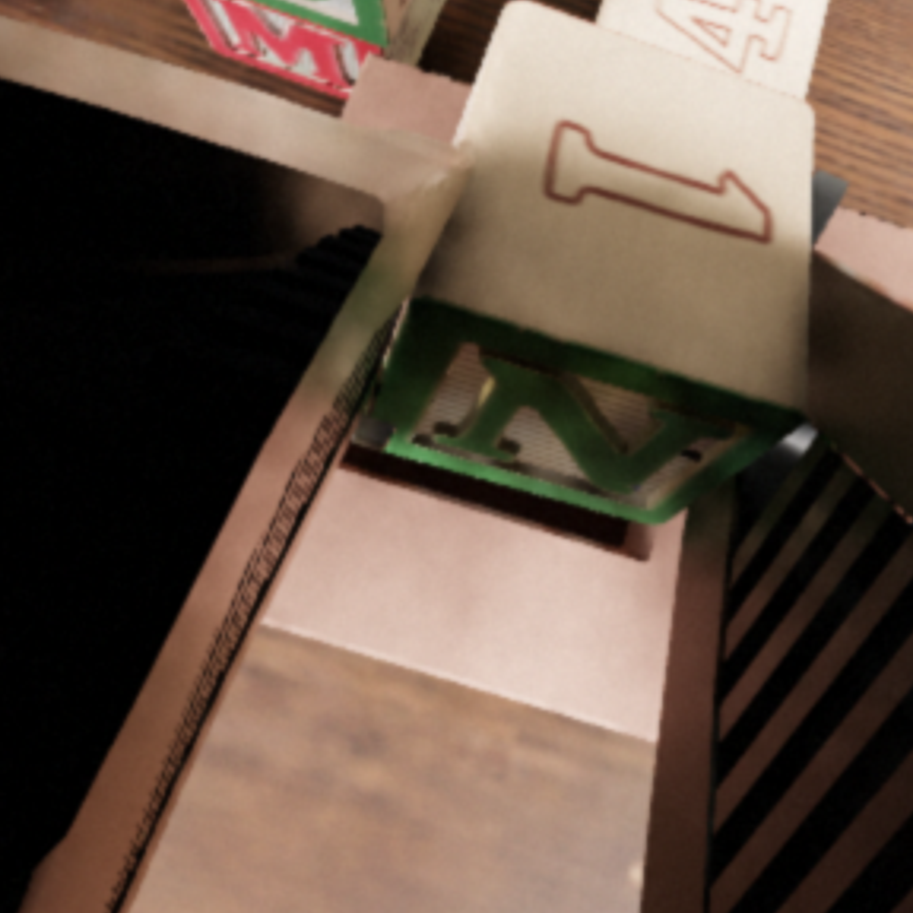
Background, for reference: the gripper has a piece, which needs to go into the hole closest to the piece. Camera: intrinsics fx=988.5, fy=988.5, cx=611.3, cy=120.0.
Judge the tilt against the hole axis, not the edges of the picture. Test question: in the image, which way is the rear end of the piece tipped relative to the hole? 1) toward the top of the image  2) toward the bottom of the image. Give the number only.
1

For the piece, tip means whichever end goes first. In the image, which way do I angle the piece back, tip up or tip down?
Tip up

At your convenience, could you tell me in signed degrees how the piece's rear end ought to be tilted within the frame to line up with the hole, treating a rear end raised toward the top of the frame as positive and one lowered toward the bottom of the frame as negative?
-17°

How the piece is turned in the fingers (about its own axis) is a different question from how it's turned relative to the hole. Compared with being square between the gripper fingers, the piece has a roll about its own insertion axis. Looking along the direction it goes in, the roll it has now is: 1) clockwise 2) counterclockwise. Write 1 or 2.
2

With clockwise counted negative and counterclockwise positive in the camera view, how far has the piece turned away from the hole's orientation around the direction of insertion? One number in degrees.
+3°

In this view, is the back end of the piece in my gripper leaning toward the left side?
No

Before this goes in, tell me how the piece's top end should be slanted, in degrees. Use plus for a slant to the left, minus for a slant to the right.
+12°
